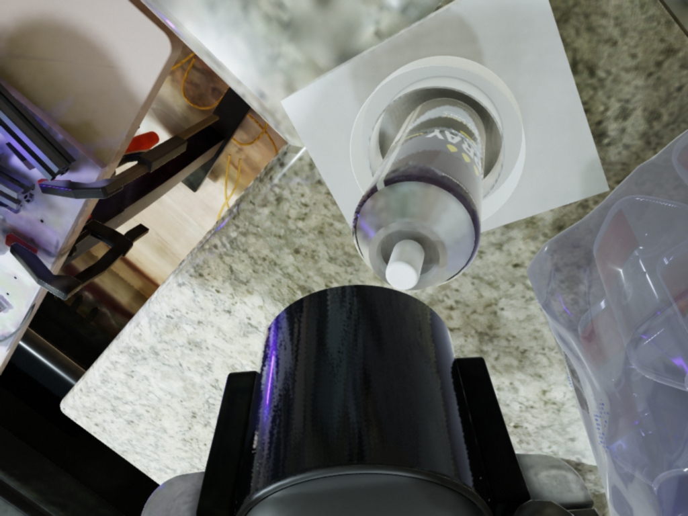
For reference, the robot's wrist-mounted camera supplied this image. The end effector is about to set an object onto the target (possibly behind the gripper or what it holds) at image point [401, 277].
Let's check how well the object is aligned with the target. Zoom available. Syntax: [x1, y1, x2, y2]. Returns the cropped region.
[210, 150, 540, 480]
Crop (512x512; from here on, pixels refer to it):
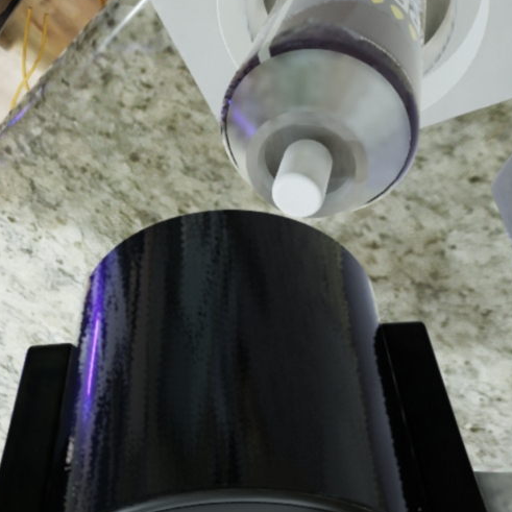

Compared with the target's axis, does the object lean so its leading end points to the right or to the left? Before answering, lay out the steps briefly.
Leading end at (227, 323)
30 mm back along its center line: (232, 480)
If it were straight, that would be at (178, 463)
The difference has a component of 57.0 px to the right
At about 7.0 px/mm, that's 57.0 / 7.0 = 8.1 mm
Its tail end leans asin(8.1 / 30) = 16° that way, so its leading end points to the left
Answer: left

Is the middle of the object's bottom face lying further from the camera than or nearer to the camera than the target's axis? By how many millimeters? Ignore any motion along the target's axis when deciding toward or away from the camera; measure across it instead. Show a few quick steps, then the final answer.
Leading end at (227, 323), target at (296, 197)
Gap along the axis ≈ 46.2 mm
Pushed straight on, it lands at (275, 186)
Its miss has a component of 4.1 px nearer to the camera
Scale that way ≈ 3.66 px/mm
Offset = 4.1 / 3.66 = 1.1 mm
Answer: nearer, 1.1 mm

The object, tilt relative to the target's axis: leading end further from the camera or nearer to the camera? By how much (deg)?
nearer, 1°

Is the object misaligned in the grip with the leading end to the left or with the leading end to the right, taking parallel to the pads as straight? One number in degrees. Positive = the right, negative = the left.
1

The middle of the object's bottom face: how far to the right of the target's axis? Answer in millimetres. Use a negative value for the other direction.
-5.4

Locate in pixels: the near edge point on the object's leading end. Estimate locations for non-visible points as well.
(262, 211)

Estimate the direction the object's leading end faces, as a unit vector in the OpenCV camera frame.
[0.00, -0.59, 0.81]

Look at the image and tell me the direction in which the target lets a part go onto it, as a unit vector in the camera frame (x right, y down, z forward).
[0.26, -0.50, 0.83]

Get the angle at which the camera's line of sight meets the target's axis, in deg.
34°

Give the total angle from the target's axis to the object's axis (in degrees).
16°

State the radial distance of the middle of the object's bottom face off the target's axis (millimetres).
5.5 mm
